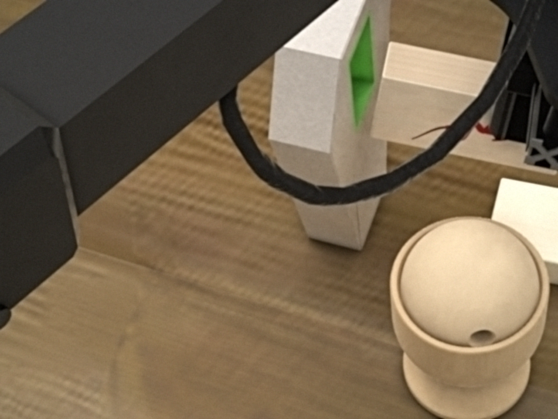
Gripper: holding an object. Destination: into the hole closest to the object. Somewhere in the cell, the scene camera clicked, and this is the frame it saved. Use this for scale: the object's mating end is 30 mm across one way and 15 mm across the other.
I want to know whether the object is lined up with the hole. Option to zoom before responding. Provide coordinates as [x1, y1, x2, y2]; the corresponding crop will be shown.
[300, 0, 550, 250]
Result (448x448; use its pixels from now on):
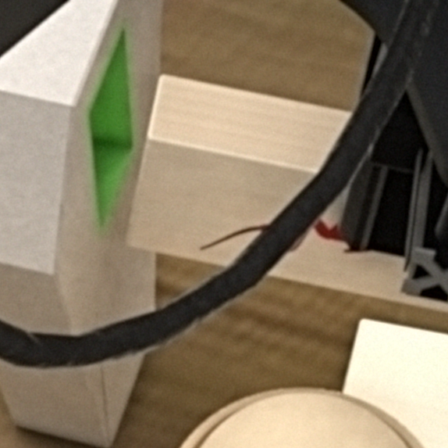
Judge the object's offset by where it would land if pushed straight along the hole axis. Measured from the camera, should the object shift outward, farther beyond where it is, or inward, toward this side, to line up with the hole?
Inward
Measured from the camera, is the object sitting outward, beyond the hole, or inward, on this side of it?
Outward
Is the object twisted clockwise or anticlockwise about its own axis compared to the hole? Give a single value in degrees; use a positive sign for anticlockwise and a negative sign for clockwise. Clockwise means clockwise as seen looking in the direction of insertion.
-7
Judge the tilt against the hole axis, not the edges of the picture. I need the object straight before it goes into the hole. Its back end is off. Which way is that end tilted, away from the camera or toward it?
Away from the camera.
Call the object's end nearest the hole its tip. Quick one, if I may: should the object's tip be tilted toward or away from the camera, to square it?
Away
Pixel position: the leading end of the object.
(142, 161)
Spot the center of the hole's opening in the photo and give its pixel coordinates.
(112, 131)
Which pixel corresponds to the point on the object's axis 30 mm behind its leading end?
(311, 195)
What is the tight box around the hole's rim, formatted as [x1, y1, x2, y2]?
[89, 25, 133, 231]
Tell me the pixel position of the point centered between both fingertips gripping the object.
(419, 203)
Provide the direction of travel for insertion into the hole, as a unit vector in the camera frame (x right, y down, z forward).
[-0.94, -0.23, 0.26]
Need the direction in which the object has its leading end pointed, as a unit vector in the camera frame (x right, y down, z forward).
[-0.98, -0.20, 0.05]
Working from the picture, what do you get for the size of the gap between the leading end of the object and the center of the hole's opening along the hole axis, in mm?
5.7 mm
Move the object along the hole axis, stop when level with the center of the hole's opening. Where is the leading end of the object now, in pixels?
(110, 154)
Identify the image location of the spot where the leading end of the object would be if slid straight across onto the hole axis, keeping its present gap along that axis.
(143, 137)
